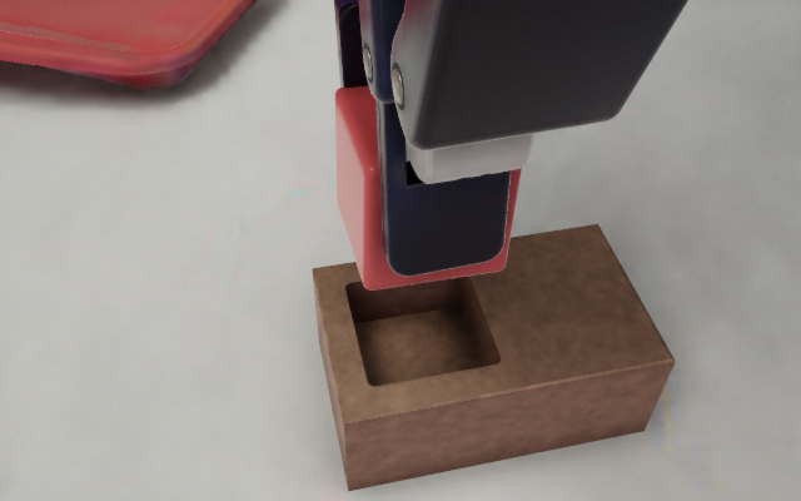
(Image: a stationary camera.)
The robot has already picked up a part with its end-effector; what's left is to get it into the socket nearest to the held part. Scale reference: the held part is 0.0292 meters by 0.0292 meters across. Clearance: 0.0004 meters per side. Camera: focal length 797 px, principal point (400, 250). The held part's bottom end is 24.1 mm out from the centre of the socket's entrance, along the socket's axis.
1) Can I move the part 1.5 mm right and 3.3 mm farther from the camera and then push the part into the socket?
No. That move goes the wrong way. Tilt the part's upper end 5 degrees closer to the camera, pivoting on its lower end. Move the part 1.5 mm right and 3.3 mm closer to the camera. Then guide it straight in.
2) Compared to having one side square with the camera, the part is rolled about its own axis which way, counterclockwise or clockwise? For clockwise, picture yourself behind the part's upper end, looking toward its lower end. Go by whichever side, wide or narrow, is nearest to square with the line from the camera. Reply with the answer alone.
counterclockwise
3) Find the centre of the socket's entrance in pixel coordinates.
(420, 321)
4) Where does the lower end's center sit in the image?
(417, 237)
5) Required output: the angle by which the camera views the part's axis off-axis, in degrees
50 degrees
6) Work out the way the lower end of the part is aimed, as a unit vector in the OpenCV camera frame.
[-0.04, 0.75, 0.66]
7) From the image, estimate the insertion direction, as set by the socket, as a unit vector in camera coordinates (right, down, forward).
[-0.02, 0.69, 0.72]
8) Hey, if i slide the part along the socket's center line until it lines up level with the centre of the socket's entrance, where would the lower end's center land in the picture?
(414, 310)
